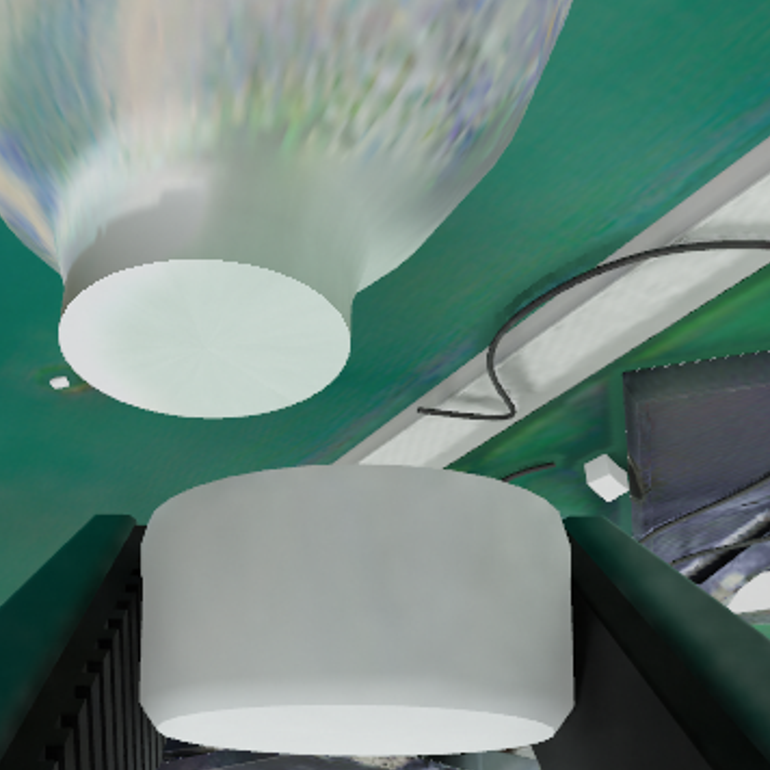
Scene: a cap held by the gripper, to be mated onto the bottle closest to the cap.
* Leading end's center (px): [352, 535]
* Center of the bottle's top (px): [205, 347]
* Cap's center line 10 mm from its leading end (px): [352, 649]
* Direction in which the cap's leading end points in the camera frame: [0.02, -0.96, 0.29]
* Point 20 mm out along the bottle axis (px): [198, 525]
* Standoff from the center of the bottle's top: 25 mm
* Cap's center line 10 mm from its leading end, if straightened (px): [354, 646]
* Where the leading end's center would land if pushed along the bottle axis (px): [346, 287]
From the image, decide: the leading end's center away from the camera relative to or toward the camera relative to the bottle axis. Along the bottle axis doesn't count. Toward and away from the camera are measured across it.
Toward
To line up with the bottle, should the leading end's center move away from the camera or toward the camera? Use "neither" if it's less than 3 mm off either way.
Away
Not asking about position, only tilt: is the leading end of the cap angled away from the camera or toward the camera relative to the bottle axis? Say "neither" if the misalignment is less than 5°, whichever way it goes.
Toward
